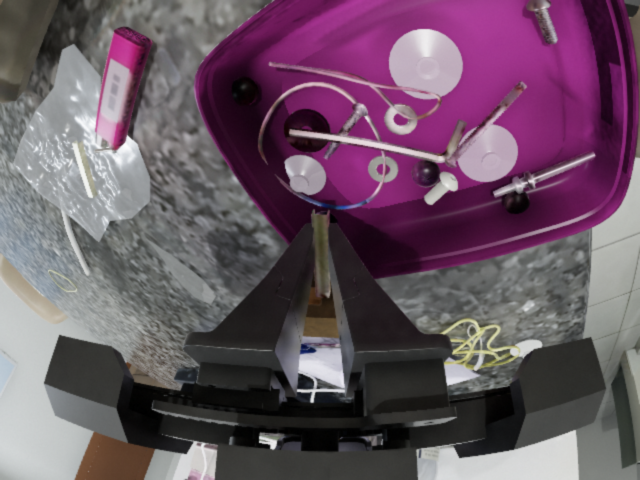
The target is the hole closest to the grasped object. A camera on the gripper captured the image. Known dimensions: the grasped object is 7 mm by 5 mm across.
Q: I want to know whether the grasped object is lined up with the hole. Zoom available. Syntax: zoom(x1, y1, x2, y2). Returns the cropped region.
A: zoom(270, 250, 370, 350)
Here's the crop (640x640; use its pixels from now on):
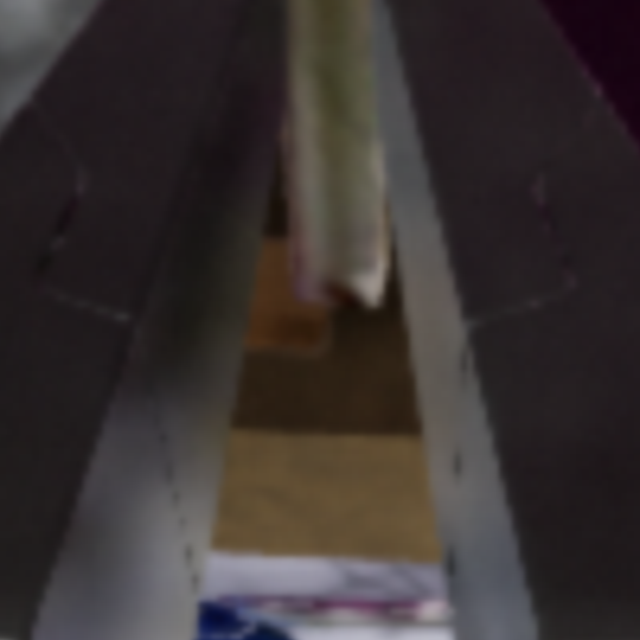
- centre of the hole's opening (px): (250, 294)
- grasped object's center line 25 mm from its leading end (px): (331, 38)
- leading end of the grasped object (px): (339, 284)
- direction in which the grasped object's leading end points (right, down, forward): [0.03, 0.83, 0.56]
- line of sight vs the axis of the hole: 36.4 degrees
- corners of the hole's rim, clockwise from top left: (183, 241), (331, 246), (321, 349), (167, 342)
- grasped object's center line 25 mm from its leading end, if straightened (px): (324, 77)

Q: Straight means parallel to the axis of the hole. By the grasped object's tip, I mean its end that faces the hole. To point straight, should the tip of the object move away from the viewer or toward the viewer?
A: away

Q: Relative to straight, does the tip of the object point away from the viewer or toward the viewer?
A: toward

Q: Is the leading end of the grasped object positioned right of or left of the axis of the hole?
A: right

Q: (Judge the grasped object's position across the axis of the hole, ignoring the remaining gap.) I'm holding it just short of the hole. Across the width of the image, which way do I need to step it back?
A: To the left.
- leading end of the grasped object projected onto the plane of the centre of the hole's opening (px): (340, 292)

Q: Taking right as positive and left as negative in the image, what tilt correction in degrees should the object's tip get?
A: 2.0°

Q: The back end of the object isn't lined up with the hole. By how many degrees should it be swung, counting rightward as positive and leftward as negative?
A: -2.0°
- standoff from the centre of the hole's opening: 1.2 mm
